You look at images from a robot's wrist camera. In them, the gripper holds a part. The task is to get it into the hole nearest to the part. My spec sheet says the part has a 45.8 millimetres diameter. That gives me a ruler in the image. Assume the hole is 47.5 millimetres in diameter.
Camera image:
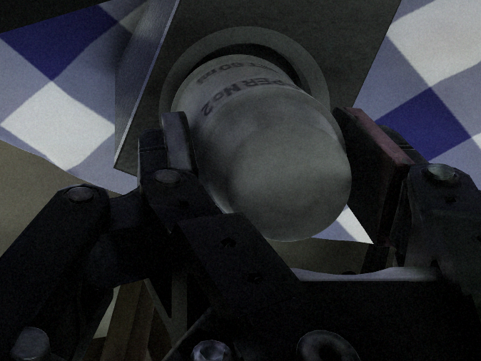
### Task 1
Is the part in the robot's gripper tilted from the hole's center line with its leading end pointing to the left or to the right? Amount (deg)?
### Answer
0°

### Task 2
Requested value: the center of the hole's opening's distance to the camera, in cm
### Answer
20.5 cm

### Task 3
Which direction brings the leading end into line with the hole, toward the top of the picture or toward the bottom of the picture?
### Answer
Up

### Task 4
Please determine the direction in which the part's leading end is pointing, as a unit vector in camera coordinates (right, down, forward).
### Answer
[0.02, -0.17, 0.99]

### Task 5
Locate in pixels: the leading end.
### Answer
(236, 120)

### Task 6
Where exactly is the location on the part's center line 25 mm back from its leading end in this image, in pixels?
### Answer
(250, 137)

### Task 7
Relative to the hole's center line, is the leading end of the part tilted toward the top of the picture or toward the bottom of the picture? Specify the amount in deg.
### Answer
0°

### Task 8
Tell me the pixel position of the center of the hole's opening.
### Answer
(244, 111)

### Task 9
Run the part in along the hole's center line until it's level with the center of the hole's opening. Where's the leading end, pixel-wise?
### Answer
(235, 119)

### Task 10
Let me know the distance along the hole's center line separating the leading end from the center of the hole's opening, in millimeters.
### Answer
1.2

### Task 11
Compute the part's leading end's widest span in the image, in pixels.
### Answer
134

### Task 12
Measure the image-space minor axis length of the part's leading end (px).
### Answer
128

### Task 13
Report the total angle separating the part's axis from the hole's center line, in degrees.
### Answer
0
